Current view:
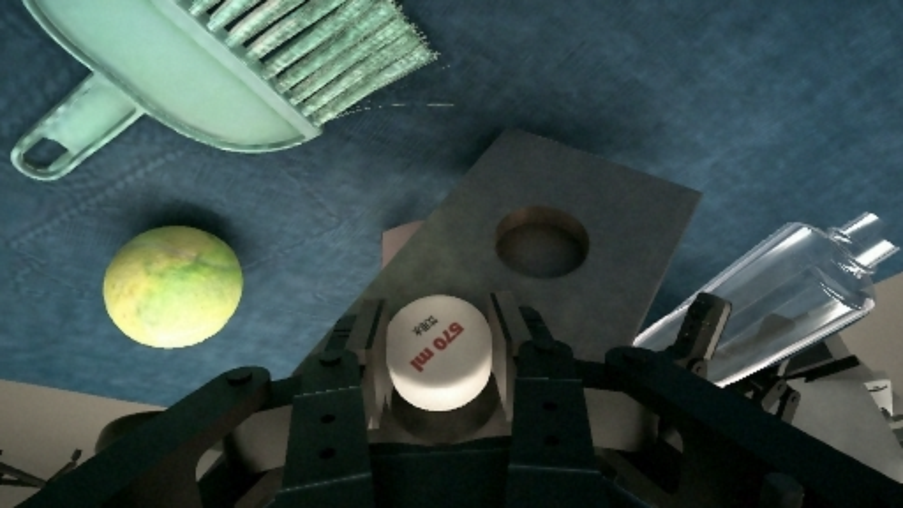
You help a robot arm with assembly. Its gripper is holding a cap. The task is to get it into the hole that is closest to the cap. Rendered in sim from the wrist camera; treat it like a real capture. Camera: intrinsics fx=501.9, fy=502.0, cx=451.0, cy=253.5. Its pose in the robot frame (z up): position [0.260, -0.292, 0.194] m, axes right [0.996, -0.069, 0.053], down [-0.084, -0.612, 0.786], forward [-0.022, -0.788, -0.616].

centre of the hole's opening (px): [443, 384]
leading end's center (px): [440, 363]
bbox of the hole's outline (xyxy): [385, 334, 500, 442]
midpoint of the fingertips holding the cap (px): [439, 332]
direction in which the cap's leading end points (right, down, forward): [0.05, 0.61, 0.79]
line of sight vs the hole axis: 24°
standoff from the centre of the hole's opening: 3 mm
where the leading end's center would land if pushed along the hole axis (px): [441, 367]
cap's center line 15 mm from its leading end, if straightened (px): [437, 341]

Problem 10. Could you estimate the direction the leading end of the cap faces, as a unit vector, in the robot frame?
[-0.02, -1.00, 0.00]

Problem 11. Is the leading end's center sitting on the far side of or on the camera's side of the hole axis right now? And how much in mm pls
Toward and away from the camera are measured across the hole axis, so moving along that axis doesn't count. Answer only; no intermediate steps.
far side, 6 mm

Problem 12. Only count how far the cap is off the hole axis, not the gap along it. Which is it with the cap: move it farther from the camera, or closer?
Move it closer to the camera, 6 mm.

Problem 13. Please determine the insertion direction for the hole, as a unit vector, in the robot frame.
[-0.01, -1.00, 0.00]

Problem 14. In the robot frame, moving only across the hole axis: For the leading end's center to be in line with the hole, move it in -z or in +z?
+z
